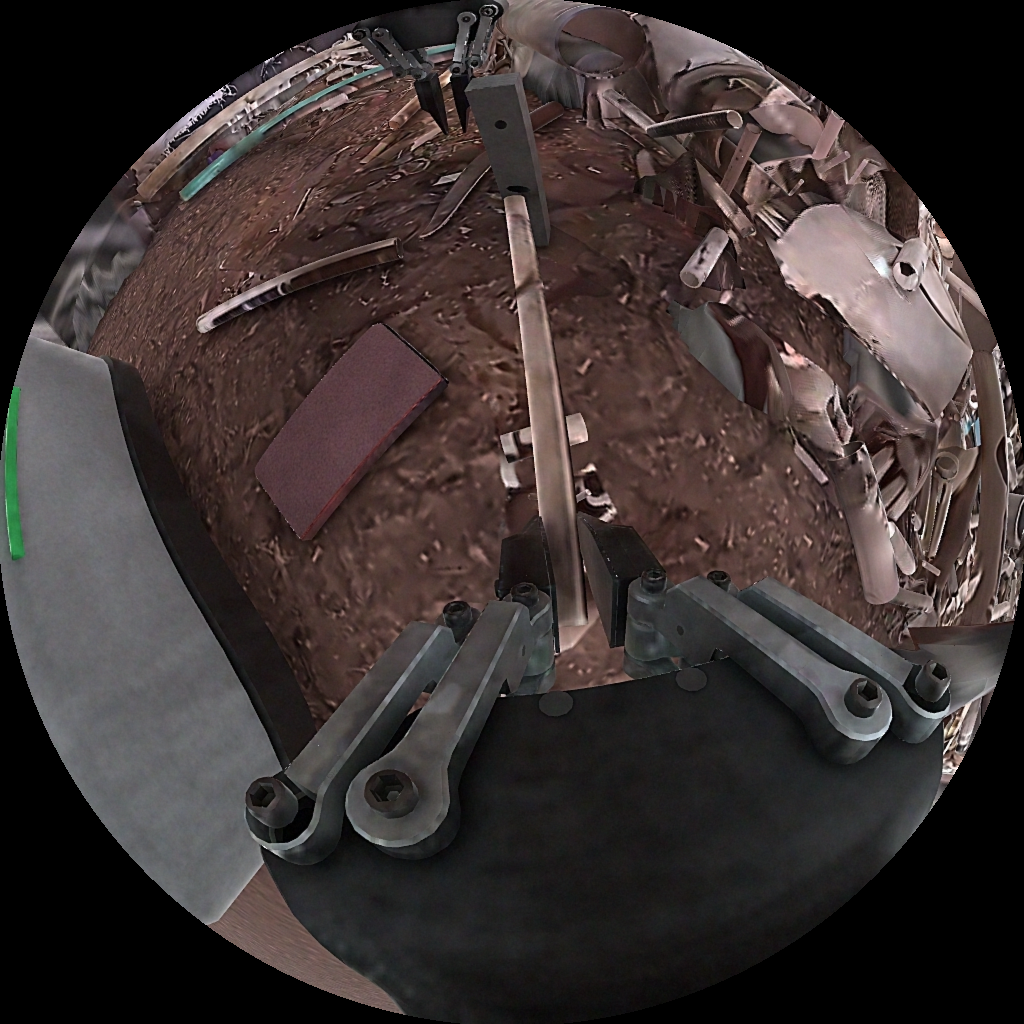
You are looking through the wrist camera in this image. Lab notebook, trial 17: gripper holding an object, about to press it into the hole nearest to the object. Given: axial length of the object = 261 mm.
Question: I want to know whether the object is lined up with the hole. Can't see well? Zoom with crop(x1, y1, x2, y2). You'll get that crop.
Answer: crop(480, 150, 580, 250)
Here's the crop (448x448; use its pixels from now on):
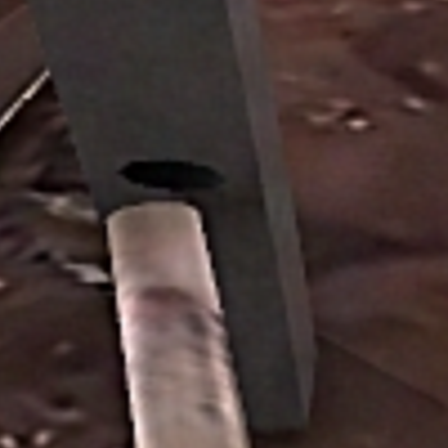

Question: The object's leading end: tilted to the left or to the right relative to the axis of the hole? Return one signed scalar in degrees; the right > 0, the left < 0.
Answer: -9

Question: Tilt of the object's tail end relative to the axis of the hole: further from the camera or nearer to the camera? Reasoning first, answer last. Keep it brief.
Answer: Leading end at [151, 214]
50 mm back along its center line: [179, 364]
If it were straight, that would be at [106, 425]
The difference has a component of 60.4 px nearer to the camera
At about 4.56 px/mm, that's 60.4 / 4.56 = 13.2 mm
Its tail end leans asin(13.2 / 50) = 15° that way, so its leading end points further from the camera
So: nearer
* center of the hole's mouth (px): [172, 175]
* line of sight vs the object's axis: 27°
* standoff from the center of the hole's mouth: 11.3 mm
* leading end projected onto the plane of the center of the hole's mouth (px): [160, 174]
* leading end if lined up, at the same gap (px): [163, 215]
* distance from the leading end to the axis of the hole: 1.8 mm
